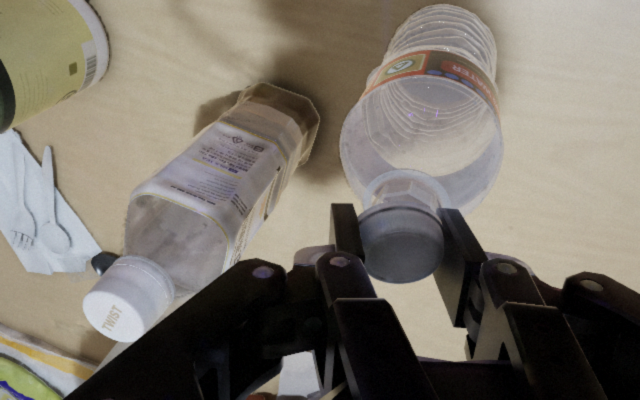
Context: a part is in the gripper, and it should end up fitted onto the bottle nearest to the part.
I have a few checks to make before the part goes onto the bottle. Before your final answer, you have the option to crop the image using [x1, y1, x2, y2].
[310, 160, 470, 320]
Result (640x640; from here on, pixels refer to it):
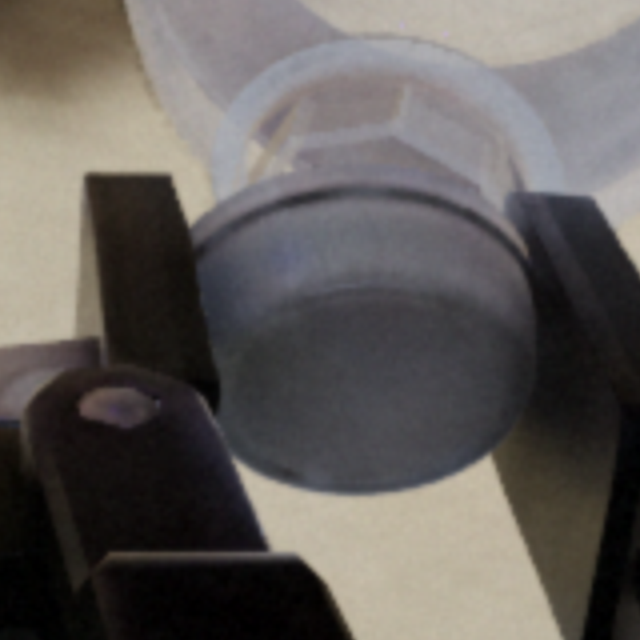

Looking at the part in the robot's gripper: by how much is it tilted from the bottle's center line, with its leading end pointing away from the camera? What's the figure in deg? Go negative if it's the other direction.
-5

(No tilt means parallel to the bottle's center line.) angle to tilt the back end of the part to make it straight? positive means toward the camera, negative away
+5°

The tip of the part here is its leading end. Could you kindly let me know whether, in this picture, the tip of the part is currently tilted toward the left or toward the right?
The tip is tilted toward the left.

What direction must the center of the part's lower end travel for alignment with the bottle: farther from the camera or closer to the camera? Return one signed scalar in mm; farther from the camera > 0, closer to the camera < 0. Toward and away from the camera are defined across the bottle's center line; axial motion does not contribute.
1.8

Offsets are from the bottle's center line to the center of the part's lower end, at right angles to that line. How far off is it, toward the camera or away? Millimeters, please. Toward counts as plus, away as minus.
+1.8 mm

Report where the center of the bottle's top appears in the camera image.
[374, 242]

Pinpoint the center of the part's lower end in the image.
[343, 292]

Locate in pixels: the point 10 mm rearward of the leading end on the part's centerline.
[357, 381]

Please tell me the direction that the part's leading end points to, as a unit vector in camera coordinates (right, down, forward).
[0.01, -0.63, 0.78]

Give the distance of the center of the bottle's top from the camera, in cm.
17.3 cm

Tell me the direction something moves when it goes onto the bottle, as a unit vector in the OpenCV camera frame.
[0.27, -0.52, 0.81]

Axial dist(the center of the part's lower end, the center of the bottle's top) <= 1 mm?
No

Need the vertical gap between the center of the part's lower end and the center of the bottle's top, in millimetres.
10.5 mm

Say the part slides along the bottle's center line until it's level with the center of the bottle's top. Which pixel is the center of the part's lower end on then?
[361, 221]
